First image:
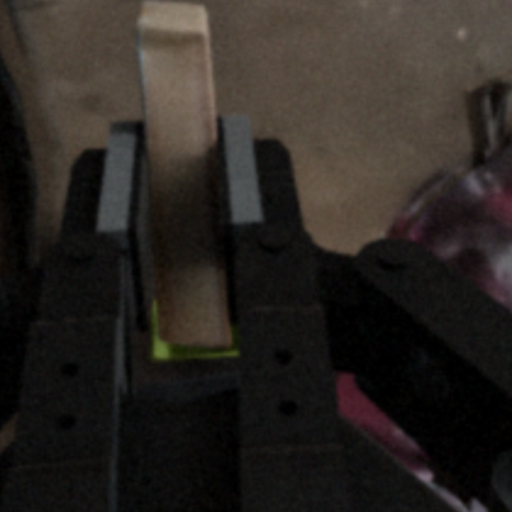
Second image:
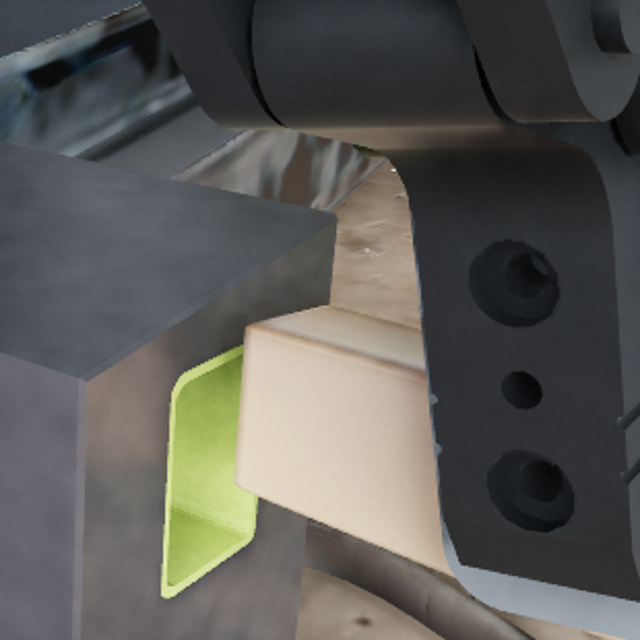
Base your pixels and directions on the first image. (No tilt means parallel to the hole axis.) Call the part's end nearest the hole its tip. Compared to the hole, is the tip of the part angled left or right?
Left.
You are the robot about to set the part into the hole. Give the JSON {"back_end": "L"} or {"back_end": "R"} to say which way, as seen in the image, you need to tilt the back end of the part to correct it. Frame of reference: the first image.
{"back_end": "L"}
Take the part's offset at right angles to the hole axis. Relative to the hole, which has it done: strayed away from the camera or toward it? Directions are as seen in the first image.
toward
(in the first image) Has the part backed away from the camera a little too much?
No
